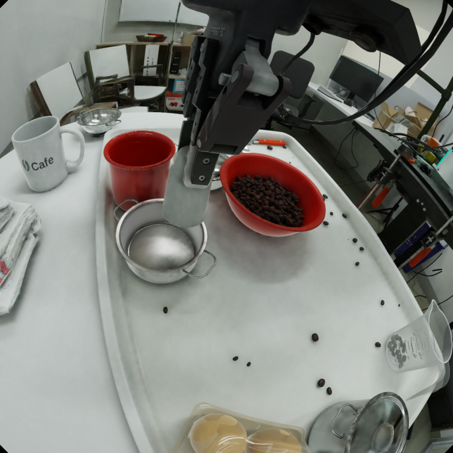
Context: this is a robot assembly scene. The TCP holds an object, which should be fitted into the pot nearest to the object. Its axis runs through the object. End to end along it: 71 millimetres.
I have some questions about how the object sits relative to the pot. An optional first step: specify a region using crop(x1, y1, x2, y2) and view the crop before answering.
crop(60, 100, 260, 300)
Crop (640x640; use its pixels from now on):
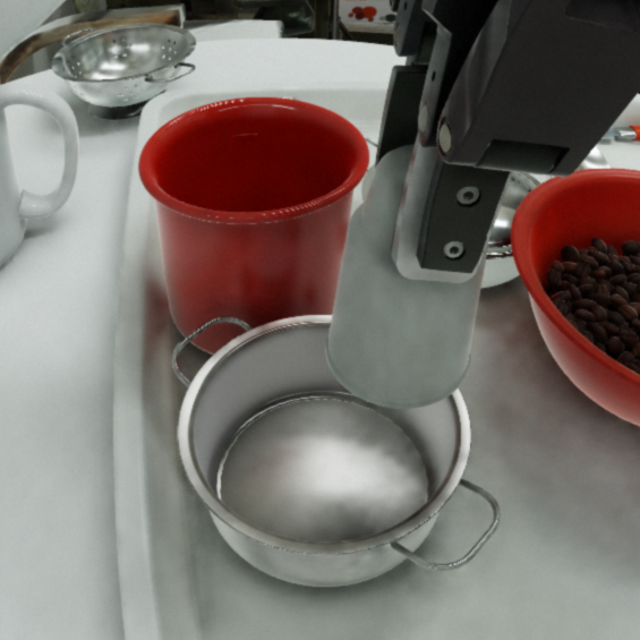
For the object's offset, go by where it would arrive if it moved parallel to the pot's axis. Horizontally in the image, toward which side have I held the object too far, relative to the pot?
The right.
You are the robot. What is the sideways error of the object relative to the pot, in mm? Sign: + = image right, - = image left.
+22.2 mm
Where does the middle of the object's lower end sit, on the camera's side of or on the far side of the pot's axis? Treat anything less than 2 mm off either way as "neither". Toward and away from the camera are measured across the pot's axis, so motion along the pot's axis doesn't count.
Far side
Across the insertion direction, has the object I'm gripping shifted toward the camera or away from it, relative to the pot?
It has shifted away from the camera.
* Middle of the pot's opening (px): (324, 419)
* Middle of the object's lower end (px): (397, 352)
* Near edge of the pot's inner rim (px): (311, 541)
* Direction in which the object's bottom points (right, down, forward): [-0.25, 0.62, 0.74]
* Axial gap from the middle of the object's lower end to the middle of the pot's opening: 19.7 mm
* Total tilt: 1°
